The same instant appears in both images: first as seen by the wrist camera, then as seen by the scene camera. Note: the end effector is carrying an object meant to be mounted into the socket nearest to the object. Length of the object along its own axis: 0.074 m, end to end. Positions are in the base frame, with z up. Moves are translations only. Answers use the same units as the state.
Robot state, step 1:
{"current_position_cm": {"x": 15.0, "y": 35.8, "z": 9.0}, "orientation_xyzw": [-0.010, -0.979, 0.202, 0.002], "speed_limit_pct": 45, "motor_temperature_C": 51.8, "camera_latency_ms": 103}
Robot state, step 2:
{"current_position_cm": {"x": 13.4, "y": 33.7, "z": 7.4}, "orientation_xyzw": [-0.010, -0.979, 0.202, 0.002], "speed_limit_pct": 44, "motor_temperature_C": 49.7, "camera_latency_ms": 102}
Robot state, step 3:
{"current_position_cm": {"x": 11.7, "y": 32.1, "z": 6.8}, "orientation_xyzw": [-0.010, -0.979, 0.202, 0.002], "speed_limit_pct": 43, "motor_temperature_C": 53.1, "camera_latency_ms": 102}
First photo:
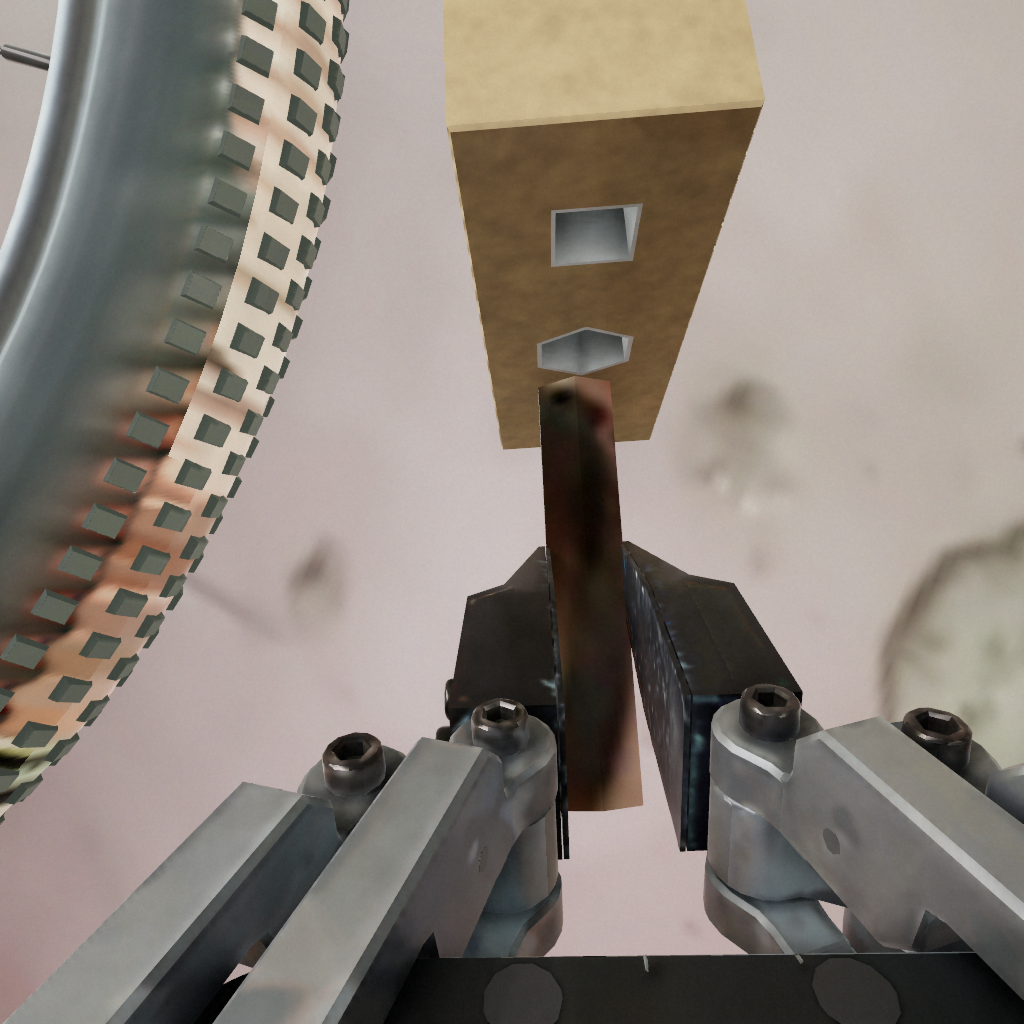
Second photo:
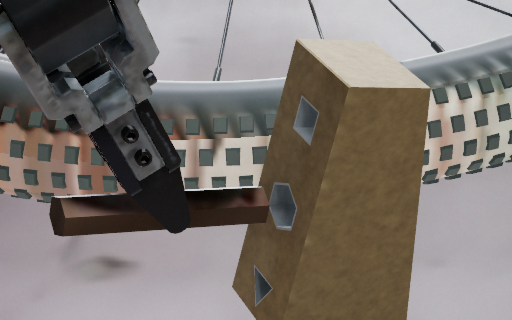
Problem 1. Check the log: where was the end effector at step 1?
{"x": 15.0, "y": 35.8, "z": 9.0}
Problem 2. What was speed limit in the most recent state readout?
43%
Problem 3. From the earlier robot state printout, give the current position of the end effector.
{"x": 11.7, "y": 32.1, "z": 6.8}
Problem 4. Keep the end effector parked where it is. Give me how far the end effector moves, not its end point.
{"x": 0.0, "y": 0.0, "z": 0.0}
